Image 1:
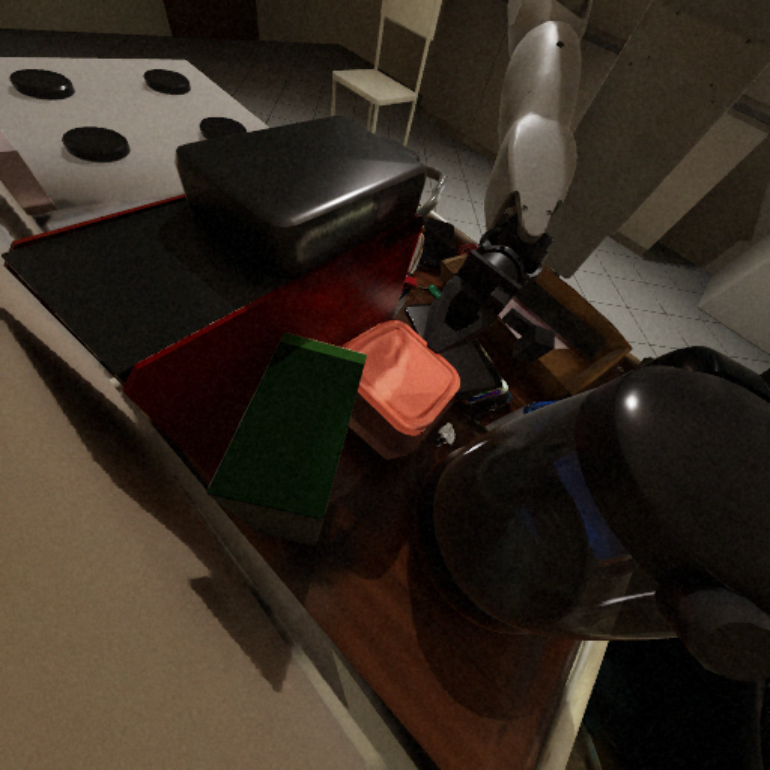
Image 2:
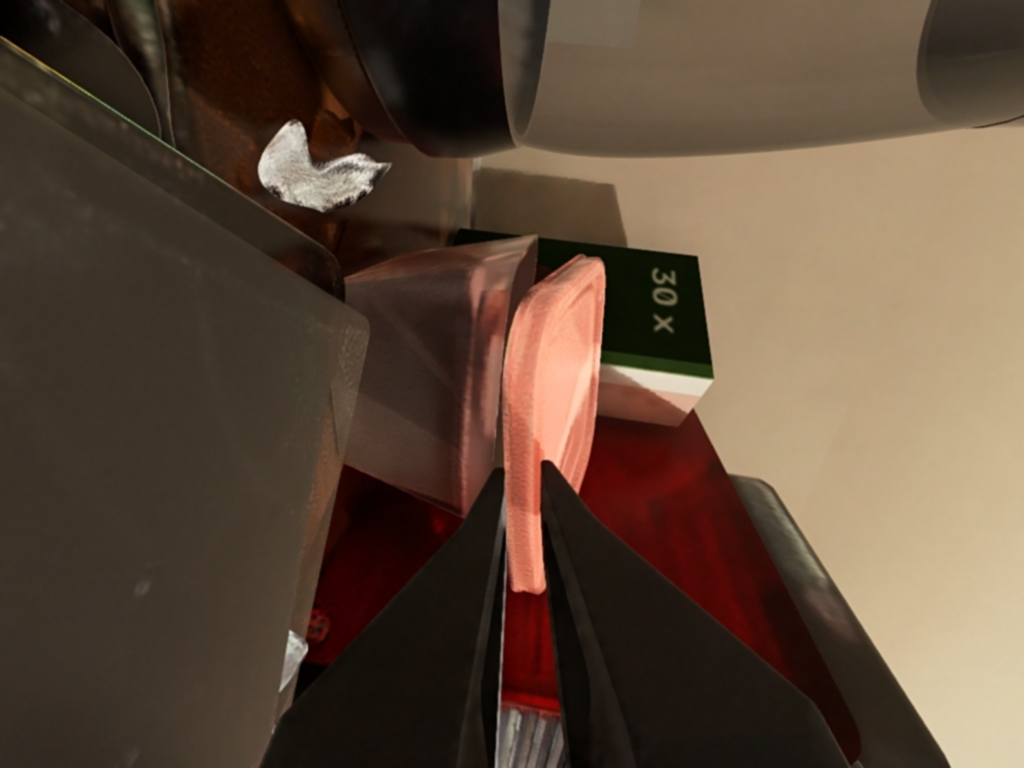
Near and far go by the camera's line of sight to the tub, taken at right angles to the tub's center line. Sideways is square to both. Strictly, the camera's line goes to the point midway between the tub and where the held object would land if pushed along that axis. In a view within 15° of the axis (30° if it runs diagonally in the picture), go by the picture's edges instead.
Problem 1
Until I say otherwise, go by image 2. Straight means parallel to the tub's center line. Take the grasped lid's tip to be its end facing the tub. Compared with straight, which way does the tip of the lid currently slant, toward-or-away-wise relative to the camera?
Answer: Away from the camera
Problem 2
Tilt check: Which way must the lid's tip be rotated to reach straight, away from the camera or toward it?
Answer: The tip must be rotated 14° toward the camera.
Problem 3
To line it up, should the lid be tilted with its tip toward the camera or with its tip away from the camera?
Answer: Tilt it 14° with its tip toward the camera.
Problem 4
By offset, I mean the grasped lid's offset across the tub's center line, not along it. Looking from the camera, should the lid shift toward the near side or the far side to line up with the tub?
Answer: Far side
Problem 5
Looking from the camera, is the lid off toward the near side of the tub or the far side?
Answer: Near side
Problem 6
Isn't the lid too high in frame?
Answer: No
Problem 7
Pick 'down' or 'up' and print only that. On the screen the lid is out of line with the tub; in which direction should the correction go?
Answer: up
